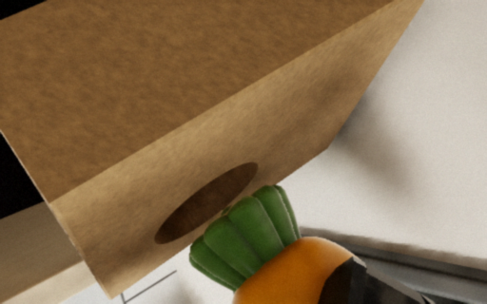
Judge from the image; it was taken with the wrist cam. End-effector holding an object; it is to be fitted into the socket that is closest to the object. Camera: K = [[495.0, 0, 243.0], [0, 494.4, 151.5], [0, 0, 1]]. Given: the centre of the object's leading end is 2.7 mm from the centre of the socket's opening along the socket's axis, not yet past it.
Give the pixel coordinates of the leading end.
(224, 210)
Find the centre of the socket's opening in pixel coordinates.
(208, 204)
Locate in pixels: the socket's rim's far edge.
(216, 214)
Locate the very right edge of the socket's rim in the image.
(258, 165)
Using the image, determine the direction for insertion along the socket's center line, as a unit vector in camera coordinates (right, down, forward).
[-0.61, -0.75, 0.27]
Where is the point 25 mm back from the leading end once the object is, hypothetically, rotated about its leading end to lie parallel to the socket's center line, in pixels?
(283, 286)
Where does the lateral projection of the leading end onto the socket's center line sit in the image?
(214, 212)
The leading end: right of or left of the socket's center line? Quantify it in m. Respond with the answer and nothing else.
Right, 0.0024 m
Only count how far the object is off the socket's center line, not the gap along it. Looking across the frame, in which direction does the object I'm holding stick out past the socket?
To the right.
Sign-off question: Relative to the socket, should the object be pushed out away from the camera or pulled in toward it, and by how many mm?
In toward the camera, 6.1 mm
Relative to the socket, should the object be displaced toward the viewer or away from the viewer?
Toward the viewer
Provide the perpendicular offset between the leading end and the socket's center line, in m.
0.0066 m
